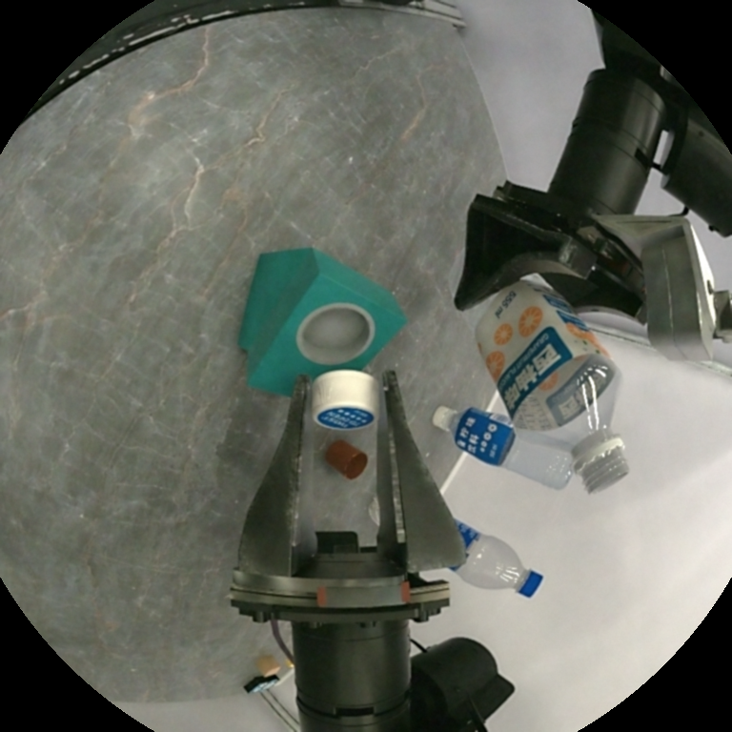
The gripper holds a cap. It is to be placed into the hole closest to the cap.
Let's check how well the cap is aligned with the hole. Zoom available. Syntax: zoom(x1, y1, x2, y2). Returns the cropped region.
zoom(270, 260, 430, 420)
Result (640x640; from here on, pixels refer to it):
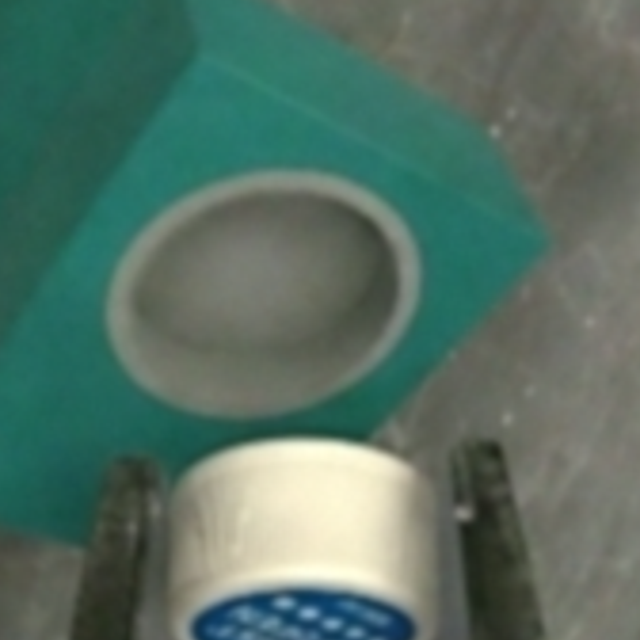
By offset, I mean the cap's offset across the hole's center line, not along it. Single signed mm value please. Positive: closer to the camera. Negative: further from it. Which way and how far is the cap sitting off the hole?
-11.7
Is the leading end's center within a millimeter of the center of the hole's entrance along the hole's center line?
No
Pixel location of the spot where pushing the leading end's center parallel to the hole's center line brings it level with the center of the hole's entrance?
[266, 375]
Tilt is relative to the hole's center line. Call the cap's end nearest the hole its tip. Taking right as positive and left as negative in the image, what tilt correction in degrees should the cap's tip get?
-14°
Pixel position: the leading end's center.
[303, 508]
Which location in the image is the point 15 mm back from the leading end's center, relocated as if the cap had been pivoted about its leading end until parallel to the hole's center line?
[333, 614]
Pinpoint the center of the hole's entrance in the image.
[266, 304]
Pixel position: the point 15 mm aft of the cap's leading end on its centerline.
[303, 629]
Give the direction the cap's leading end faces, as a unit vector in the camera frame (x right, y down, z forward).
[-0.03, -0.84, 0.54]
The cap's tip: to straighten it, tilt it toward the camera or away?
Away, by 9°.
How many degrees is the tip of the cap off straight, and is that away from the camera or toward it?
9°, toward the camera
